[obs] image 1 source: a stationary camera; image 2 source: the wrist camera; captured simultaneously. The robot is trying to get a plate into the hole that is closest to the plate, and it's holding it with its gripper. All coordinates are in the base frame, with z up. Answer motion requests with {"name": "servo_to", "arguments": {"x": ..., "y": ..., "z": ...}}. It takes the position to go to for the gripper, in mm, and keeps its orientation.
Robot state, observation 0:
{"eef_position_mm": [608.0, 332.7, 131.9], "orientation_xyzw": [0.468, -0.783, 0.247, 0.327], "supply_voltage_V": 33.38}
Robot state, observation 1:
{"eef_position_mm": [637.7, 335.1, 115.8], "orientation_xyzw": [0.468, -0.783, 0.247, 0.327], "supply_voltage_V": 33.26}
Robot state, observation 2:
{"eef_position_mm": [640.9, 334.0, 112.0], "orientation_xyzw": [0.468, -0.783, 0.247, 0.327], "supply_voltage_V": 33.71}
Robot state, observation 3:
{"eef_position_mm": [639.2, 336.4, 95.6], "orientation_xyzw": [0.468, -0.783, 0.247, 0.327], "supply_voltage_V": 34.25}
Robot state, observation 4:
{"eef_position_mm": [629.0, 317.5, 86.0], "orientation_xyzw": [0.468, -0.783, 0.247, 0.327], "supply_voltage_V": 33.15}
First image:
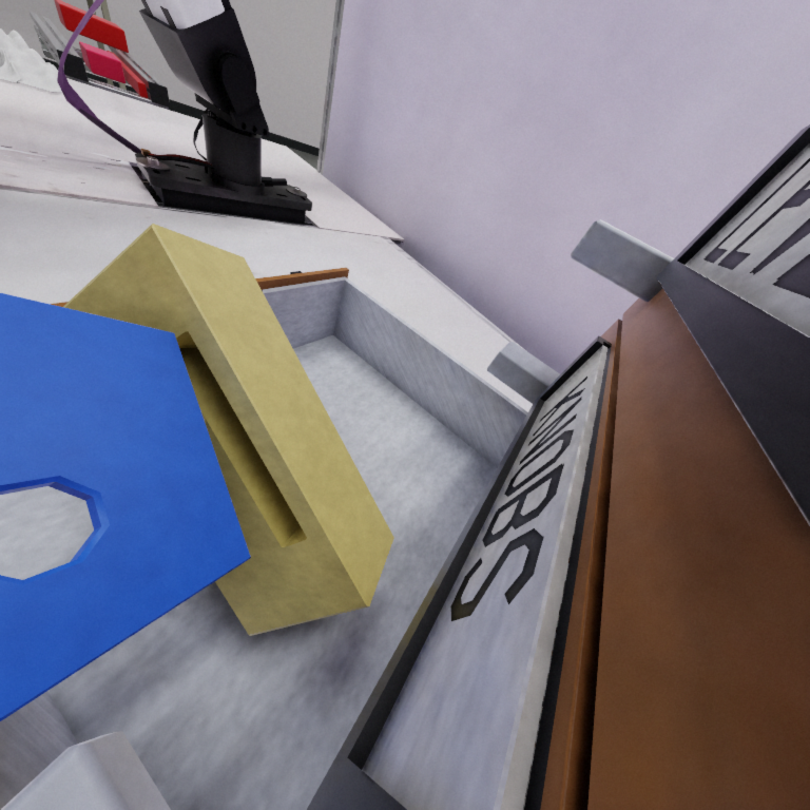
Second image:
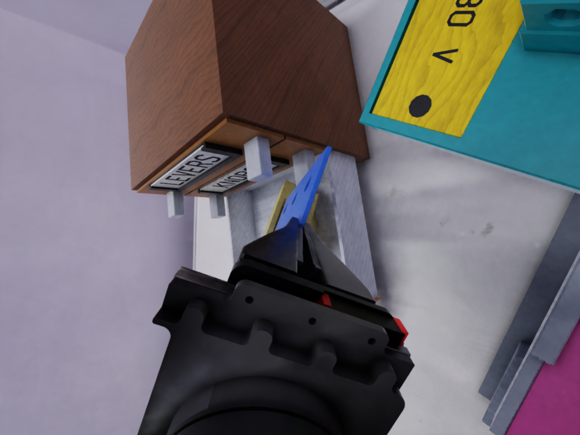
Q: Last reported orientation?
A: [0.468, -0.783, 0.247, 0.327]
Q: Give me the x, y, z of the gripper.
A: [629.0, 317.5, 86.0]
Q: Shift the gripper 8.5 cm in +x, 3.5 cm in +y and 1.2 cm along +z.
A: {"name": "servo_to", "arguments": {"x": 714.0, "y": 352.5, "z": 98.0}}
